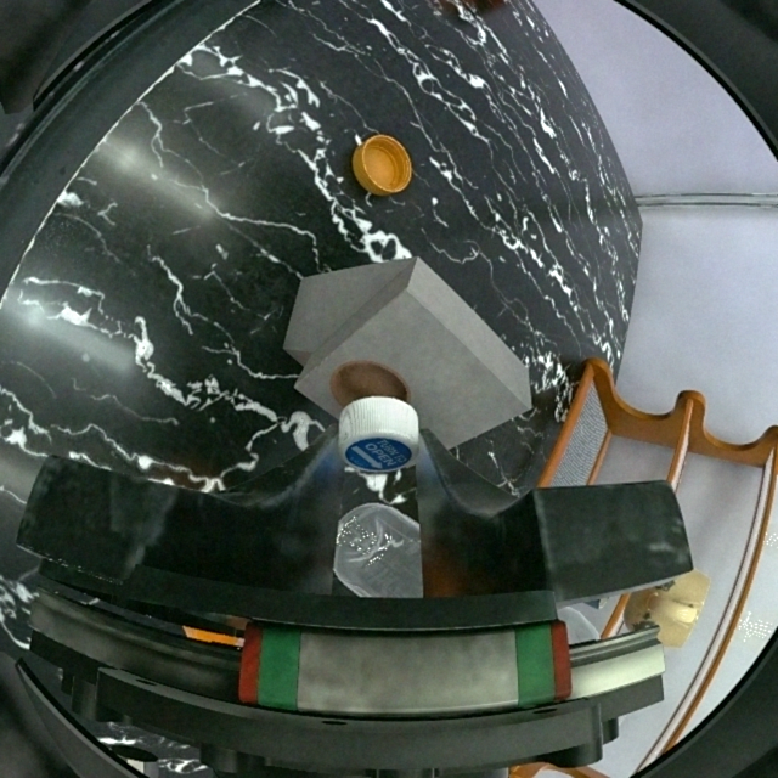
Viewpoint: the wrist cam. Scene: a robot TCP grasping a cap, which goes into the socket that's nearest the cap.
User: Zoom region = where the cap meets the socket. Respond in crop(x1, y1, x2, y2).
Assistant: crop(280, 320, 450, 490)
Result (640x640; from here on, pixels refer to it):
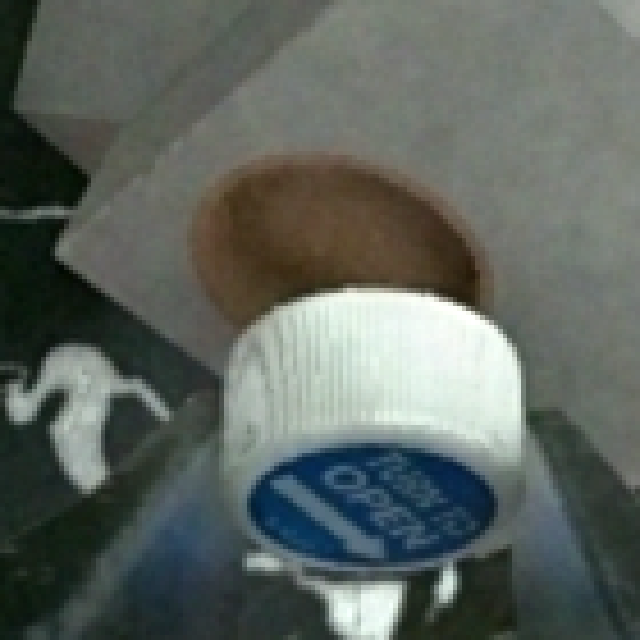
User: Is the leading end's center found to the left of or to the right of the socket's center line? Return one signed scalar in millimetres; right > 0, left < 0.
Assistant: 6.7
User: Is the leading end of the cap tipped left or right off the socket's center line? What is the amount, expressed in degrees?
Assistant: Left, 13°
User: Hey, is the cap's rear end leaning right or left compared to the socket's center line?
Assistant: Right
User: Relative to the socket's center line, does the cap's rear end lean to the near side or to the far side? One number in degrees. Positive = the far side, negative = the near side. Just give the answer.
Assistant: 4
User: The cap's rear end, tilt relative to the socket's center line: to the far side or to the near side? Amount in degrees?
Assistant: Far side, 4°
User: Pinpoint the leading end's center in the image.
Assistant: (373, 377)
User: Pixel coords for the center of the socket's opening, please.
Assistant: (338, 274)
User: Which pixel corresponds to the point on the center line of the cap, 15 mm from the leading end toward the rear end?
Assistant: (372, 503)
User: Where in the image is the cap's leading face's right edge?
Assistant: (514, 393)
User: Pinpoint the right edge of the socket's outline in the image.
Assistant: (476, 317)
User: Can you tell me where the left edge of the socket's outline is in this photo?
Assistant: (202, 231)
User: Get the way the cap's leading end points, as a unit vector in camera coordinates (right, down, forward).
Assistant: [-0.01, -0.77, 0.63]
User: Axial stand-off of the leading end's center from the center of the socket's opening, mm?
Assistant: 11.8 mm
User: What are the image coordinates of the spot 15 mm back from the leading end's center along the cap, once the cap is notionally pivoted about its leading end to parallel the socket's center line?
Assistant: (339, 491)
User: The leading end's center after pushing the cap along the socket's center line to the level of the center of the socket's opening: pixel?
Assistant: (396, 297)
